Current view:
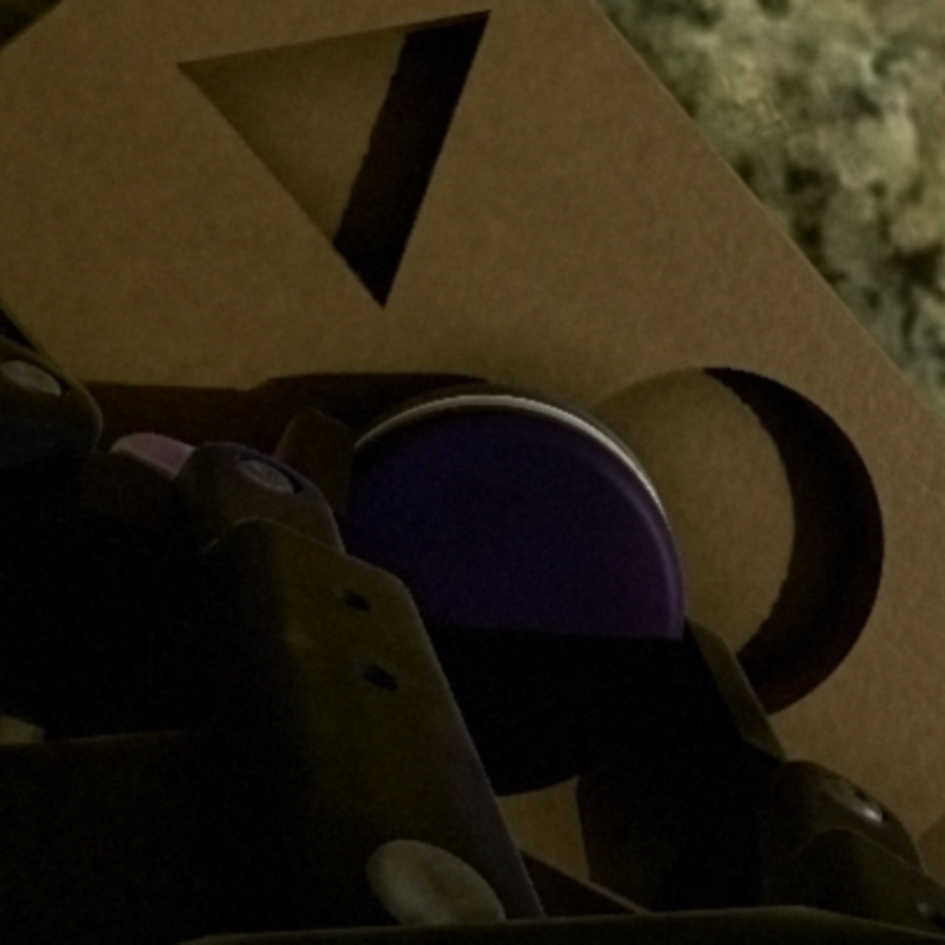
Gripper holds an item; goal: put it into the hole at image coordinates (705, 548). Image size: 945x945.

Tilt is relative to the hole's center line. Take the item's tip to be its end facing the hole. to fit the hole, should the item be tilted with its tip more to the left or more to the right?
left

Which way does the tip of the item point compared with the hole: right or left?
Right

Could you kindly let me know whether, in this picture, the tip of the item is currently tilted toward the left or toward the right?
The tip is tilted toward the right.

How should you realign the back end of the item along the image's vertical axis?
Tilt it up

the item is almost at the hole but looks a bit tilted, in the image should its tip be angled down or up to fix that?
its tip should be angled down.

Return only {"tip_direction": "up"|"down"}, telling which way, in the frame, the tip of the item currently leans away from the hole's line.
{"tip_direction": "up"}

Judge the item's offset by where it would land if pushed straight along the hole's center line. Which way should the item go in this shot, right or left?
It should go right.
